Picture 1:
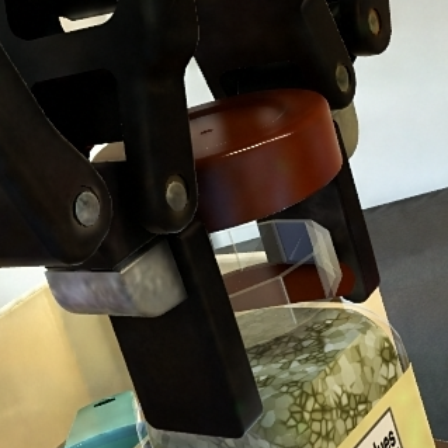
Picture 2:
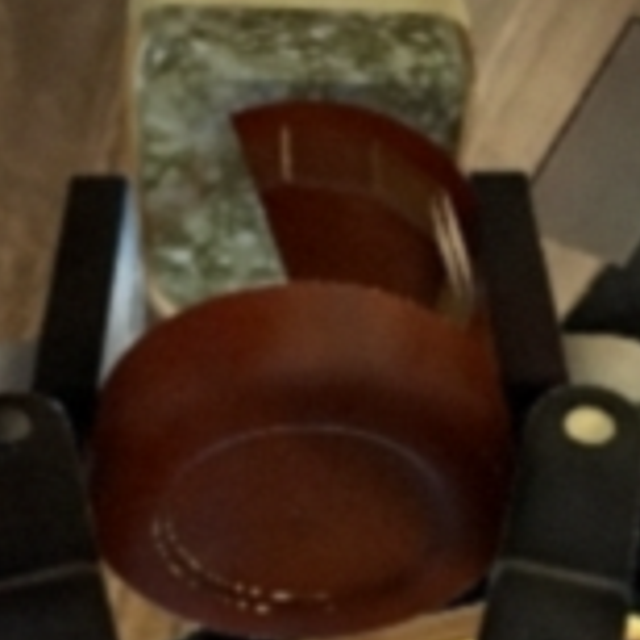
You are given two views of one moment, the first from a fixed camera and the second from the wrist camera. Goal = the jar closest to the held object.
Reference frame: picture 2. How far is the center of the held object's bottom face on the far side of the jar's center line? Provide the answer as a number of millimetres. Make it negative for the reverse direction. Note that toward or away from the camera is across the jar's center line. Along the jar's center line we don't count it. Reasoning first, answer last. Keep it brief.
Picture 2: leading end at (301, 435), jar at (301, 318)
Picture 1: leading end at (223, 190), jar at (228, 260)
Let g be the gap along the axis, d the offset away from picture 2's camera, and s the offset to the right in picture 2
s ≈ -0.3 mm
In picture 2 it looks 12.5 mm out along the axis: 0.65 g + 0.76 d = 12.5
In picture 1 it looks 12.4 mm out along the axis: 0.95 g - 0.2 d + 0.24 s = 12.4
Solving: g = 14.1 mm, d = 4.4 mm
=> 4.4
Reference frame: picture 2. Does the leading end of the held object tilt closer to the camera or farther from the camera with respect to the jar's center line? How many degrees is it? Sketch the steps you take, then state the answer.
If it were straight, the held object would be seen about 45° from end-on
It's seen about 48° from end-on
Its tail end leans 48 - 45 = 3° farther from the camera, so its leading end points closer to the camera
=> closer, 3°
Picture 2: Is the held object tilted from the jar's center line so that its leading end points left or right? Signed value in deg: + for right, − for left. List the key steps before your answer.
Leading end at (301, 435)
10 mm back along its center line: (302, 508)
If it were straight, that would be at (303, 504)
The difference has a component of 1.4 px left
At about 9.75 px/mm, that's 1.4 / 9.75 = 0.1 mm
Its tail end leans asin(0.1 / 10) = 1° that way, so its leading end points right
=> 1
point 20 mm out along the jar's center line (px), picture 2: (305, 446)
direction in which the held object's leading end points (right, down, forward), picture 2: [-0.01, -0.74, 0.67]
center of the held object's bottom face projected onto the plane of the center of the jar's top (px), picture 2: (299, 347)
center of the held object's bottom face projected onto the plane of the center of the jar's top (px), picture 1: (246, 259)
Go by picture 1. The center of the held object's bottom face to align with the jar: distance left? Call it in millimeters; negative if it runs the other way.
3.2
